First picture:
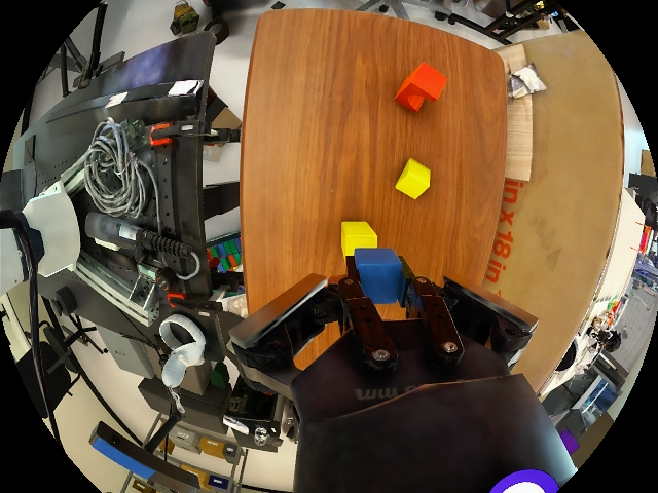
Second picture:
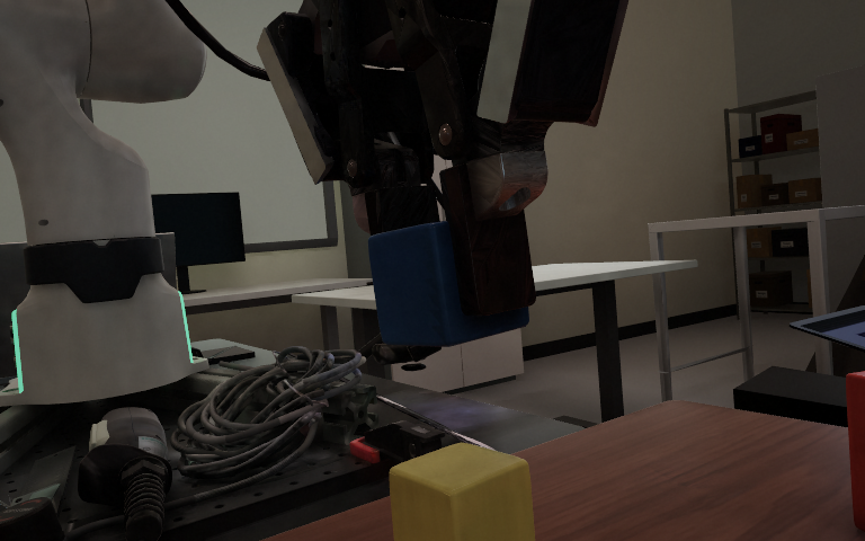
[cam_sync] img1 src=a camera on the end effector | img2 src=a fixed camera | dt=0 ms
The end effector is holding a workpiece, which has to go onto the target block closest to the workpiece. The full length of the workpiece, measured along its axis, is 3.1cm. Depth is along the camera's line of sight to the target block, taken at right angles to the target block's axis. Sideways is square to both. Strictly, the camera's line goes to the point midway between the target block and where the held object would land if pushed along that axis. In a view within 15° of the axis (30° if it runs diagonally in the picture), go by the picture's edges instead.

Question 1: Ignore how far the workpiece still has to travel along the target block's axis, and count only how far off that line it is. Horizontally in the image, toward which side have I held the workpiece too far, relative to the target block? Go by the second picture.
The right.

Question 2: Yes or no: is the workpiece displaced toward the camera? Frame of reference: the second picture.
Yes

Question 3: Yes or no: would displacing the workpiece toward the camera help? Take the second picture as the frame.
No

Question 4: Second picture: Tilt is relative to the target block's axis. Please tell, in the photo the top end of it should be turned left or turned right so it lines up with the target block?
right

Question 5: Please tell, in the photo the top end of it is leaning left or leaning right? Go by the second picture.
left

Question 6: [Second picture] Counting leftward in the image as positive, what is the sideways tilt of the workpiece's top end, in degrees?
4°
